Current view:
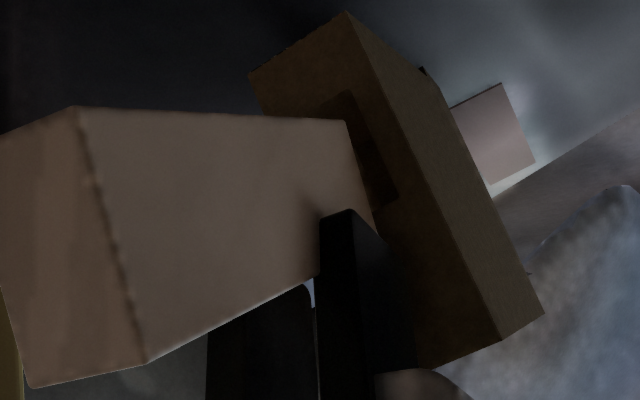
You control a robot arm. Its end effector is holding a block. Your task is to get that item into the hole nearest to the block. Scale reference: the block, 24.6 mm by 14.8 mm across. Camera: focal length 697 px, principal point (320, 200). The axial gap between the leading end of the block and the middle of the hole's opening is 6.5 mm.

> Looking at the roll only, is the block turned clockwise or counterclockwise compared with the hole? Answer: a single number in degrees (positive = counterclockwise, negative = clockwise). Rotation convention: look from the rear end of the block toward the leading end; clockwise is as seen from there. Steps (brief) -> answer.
Across its leading end, its midline runs from (310, 130) to (346, 252)
Matched to the hole, that would run from (300, 135) to (357, 248)
So it's rolled about 12° clockwise
So: -12
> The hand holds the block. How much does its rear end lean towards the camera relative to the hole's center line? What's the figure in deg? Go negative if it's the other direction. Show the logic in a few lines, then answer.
Leading end at (328, 191)
50 mm back along its center line: (190, 221)
If it were straight, that would be at (170, 160)
The difference has a component of 31.1 px closer to the camera
At about 6.43 px/mm, that's 31.1 / 6.43 = 4.8 mm
Its rear end leans asin(4.8 / 50) = 6° that way, so its leading end points farther from the camera
So: 6
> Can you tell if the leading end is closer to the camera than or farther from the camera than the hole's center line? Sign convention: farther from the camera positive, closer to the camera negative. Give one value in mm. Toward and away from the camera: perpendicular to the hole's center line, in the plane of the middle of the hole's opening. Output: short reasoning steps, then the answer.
Leading end at (328, 191), hole at (341, 159)
Gap along the axis ≈ 6.5 mm
Pushed straight in, it lands at (341, 193)
Its miss has a component of 8.1 px closer to the camera
Scale that way ≈ 4.52 px/mm
Offset = 8.1 / 4.52 = 1.8 mm
So: -1.8
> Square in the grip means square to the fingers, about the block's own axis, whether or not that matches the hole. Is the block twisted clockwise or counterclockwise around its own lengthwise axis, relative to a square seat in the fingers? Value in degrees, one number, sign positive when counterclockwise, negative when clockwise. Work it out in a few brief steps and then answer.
Across its leading end, its midline runs from (310, 130) to (346, 252)
Square in the fingers, that would run from (307, 131) to (349, 251)
So it's rolled about 3° clockwise
So: -3
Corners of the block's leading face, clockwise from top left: (277, 141), (345, 118), (381, 243), (312, 261)
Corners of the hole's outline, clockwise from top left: (288, 124), (349, 87), (400, 197), (334, 231)
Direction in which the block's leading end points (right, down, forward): [0.36, -0.09, 0.93]
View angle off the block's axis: 21°
